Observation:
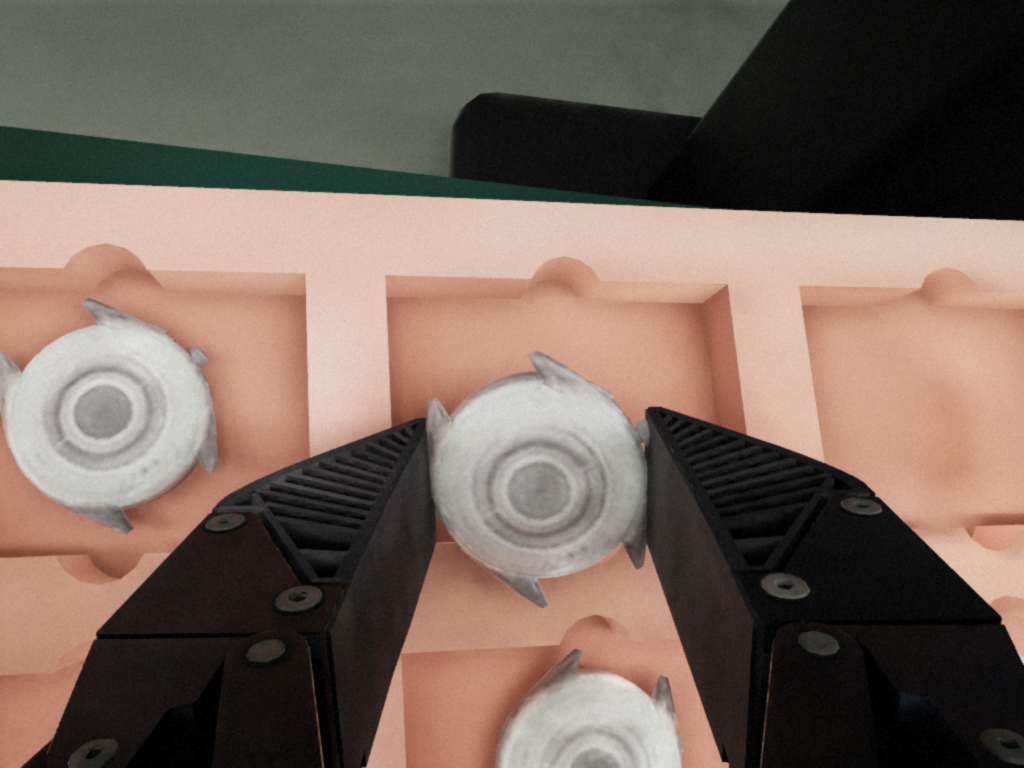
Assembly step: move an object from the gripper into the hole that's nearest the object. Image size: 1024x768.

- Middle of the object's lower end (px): (538, 468)
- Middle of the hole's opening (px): (572, 405)
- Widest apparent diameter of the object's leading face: 207 px
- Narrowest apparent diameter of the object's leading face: 190 px
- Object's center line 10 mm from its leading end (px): (538, 490)
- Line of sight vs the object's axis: 24 deg
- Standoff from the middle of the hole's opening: 16.6 mm
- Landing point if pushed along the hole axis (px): (524, 474)
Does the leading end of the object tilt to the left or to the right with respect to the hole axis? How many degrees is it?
9 deg right
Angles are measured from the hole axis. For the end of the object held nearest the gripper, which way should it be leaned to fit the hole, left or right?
right
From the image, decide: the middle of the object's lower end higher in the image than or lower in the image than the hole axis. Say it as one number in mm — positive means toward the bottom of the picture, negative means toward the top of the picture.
15.8
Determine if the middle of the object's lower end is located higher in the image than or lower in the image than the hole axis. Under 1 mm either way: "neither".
Lower
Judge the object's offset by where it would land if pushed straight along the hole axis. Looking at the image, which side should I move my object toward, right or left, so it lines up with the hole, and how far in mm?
Right, 11.2 mm
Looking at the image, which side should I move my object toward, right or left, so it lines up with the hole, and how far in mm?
Right, 11.2 mm
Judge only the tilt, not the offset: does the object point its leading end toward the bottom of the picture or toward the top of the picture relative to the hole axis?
Up
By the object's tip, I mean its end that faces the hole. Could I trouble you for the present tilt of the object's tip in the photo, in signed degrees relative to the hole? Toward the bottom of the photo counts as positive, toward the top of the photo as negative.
-28°
